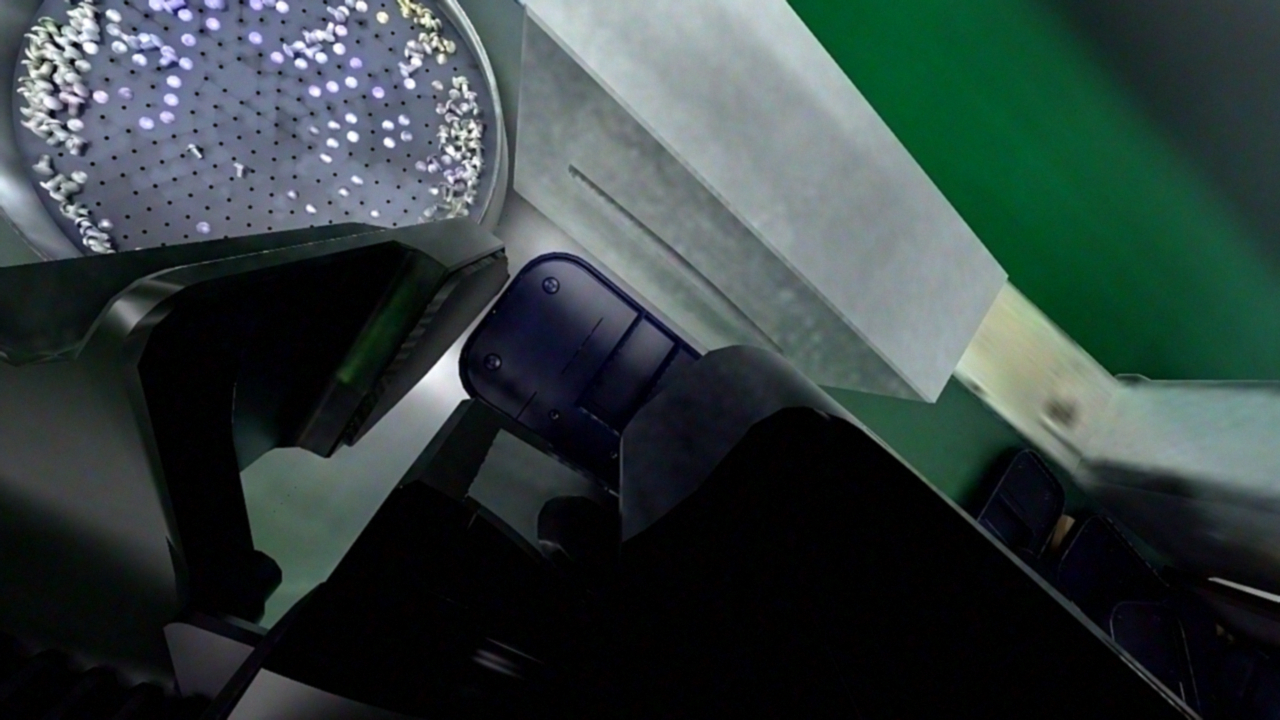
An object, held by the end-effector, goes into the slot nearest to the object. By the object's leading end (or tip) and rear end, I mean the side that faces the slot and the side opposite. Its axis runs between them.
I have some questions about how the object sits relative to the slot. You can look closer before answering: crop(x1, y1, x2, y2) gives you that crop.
crop(330, 130, 870, 670)
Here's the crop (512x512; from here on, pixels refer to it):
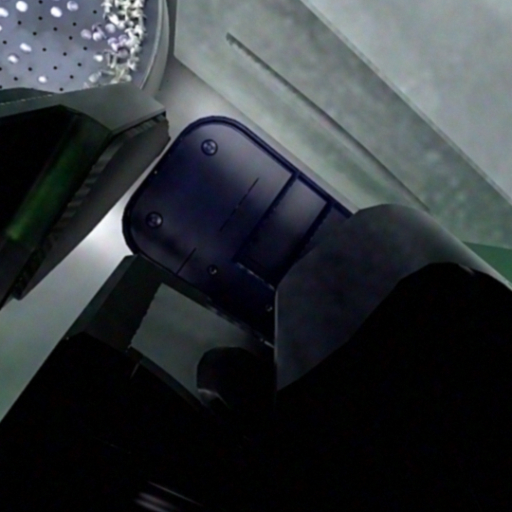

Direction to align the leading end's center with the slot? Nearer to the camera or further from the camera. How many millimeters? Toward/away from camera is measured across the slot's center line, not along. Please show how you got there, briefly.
Leading end at [315, 183], slot at [340, 134]
Gap along the axis ≈ 12.6 mm
Pushed straight in, it lands at [342, 146]
Its miss has a component of 9.1 px further from the camera
Scale that way ≈ 1.37 px/mm
Offset = 9.1 / 1.37 = 6.6 mm
So: 6.6 mm nearer

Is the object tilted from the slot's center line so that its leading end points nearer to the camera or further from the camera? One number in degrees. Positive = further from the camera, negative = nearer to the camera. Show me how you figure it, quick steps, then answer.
If it were straight, the object would be seen about 77° from end-on
It's seen about 76° from end-on
Its rear end leans 77 - 76 = 1° nearer to the camera, so its leading end points further from the camera
So: 1

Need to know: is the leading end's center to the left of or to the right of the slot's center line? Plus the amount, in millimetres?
2.1 mm right

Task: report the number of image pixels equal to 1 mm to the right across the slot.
4.0

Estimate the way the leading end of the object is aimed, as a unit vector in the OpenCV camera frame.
[0.56, -0.81, 0.14]
